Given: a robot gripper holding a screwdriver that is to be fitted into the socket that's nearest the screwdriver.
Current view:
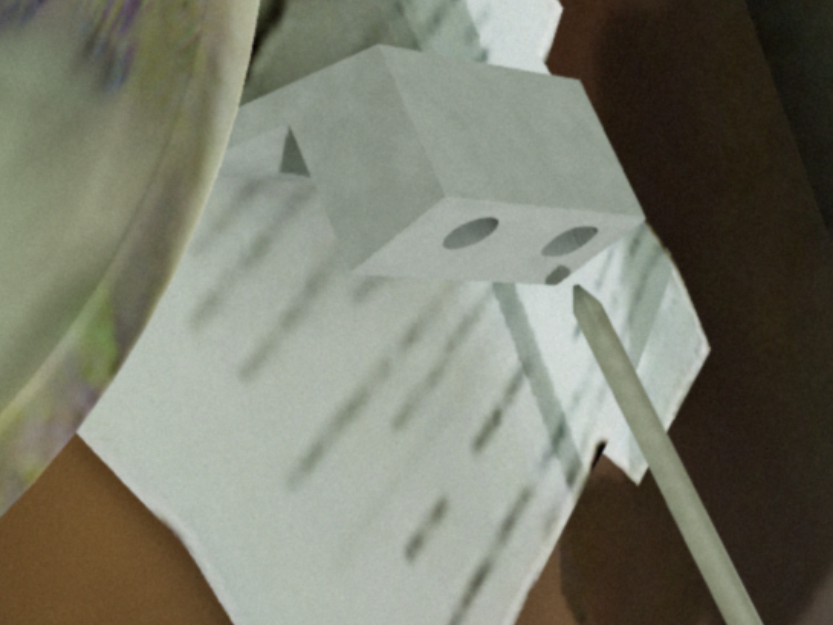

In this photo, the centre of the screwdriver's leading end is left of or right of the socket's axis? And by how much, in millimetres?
Left, 2.4 mm
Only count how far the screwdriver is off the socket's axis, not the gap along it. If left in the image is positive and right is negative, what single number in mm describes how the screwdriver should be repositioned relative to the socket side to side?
-2.4 mm
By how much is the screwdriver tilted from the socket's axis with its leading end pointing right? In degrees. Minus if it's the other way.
-2
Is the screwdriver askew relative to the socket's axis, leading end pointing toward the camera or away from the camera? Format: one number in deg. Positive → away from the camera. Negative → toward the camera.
0
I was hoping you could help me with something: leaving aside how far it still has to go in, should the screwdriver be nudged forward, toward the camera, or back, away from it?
forward
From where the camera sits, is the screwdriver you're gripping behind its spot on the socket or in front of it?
Behind
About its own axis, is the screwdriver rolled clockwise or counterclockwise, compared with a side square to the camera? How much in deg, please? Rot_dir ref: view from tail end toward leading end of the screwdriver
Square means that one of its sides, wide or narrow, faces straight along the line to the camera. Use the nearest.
Counterclockwise, 32°
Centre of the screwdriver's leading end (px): [575, 285]
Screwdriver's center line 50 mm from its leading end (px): [692, 518]
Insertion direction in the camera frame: [-0.37, -0.86, 0.36]
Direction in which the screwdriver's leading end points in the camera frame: [-0.40, -0.84, 0.37]
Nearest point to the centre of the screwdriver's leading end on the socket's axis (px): [584, 274]
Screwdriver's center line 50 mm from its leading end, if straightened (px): [685, 522]
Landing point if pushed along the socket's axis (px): [560, 252]
